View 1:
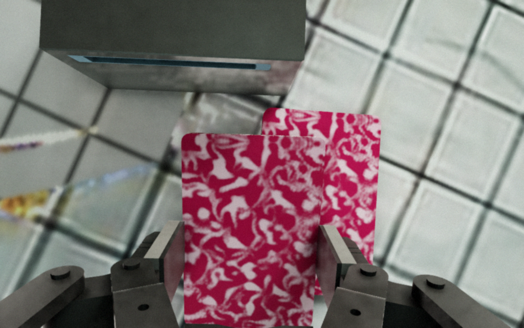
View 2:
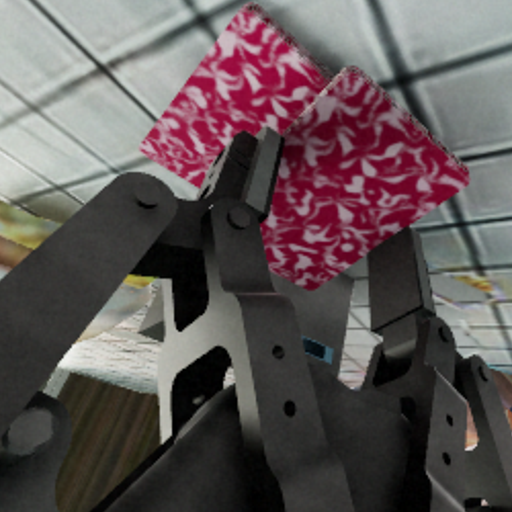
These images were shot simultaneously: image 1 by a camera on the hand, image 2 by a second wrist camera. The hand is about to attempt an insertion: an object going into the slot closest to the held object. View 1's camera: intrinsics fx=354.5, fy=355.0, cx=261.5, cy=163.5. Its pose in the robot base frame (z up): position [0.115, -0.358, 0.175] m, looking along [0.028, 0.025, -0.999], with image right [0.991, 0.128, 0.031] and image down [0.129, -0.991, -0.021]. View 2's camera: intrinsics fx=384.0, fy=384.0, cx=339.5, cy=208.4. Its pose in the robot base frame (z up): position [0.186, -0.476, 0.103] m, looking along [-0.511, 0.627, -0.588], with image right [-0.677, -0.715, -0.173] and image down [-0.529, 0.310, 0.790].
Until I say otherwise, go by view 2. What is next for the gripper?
Swing the object's back end 10.5 degrees down in the image and 8.9 degrees toward the camera, pivoting on its leading end. Move the object 32.6 mm down in the image and 12.0 mm away from the camera. Then slide it straight in.
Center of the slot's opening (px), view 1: [172, 63]
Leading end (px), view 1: [254, 134]
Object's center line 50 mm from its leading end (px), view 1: [250, 248]
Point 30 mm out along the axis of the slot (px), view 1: [168, 146]
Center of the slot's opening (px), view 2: [277, 332]
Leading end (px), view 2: [257, 261]
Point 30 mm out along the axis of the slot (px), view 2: [315, 322]
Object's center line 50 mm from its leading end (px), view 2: [336, 195]
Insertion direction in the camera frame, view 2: [-0.65, 0.36, 0.67]
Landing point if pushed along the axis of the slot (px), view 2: [233, 273]
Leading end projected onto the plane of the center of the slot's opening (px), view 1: [256, 78]
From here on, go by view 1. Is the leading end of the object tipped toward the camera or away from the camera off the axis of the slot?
Toward
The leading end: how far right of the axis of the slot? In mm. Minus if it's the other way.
+32.0
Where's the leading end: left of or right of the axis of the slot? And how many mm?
Right, 32.0 mm
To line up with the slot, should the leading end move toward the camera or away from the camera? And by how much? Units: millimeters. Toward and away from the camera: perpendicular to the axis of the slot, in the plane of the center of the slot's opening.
Toward, 13.5 mm
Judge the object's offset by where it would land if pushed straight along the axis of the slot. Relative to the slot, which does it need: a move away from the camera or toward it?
toward
